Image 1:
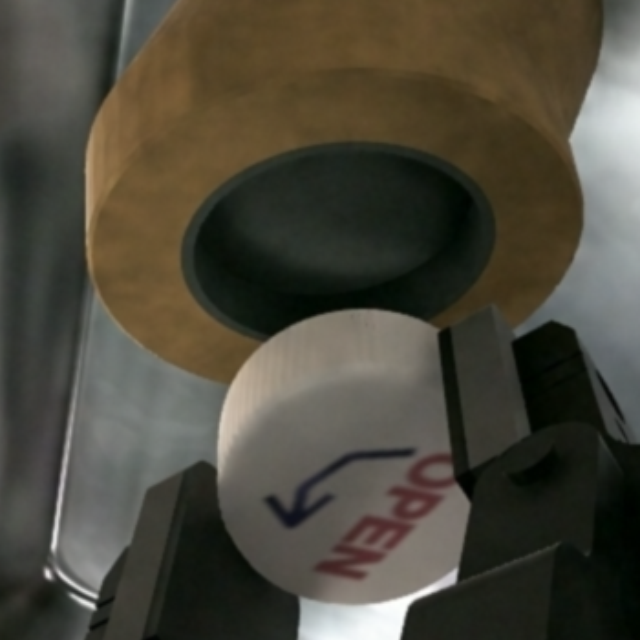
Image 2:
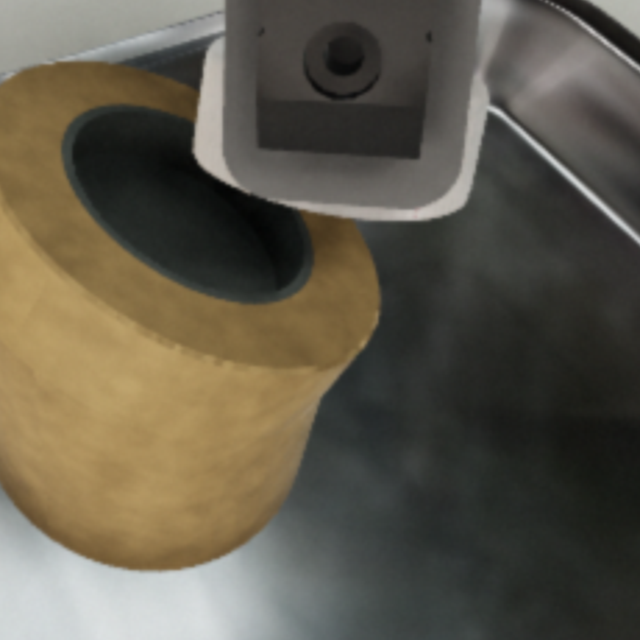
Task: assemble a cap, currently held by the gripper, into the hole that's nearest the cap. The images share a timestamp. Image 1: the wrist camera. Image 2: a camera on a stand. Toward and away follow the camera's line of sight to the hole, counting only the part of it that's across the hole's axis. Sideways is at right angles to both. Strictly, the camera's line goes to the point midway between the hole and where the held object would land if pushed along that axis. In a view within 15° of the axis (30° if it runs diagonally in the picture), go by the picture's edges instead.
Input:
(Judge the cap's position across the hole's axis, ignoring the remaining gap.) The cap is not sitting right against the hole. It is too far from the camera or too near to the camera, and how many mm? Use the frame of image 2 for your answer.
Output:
Too near to the camera, by 5 mm.

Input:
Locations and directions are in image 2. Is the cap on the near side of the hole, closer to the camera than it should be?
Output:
Yes

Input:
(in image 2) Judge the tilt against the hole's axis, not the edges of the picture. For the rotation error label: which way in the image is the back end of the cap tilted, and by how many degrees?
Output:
Left, 24°

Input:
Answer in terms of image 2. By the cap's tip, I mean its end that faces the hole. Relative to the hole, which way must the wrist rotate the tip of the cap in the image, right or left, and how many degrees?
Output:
Left, 24 degrees

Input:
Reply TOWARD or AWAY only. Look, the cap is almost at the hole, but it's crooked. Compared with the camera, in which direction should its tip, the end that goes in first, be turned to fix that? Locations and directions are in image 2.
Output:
AWAY

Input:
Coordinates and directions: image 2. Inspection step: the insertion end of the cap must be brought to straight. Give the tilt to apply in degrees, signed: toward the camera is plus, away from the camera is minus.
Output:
-8°

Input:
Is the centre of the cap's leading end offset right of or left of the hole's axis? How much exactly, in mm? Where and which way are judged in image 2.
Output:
Right, 12 mm

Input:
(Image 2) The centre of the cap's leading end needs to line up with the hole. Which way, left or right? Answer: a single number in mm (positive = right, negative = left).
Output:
-12
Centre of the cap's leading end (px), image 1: [358, 432]
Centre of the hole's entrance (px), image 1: [340, 253]
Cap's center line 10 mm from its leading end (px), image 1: [363, 480]
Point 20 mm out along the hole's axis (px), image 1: [358, 395]
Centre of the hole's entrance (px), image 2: [193, 196]
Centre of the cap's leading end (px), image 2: [330, 167]
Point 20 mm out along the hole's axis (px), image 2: [271, 73]
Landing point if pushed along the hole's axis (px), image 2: [260, 265]
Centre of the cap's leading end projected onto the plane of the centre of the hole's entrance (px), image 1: [343, 320]
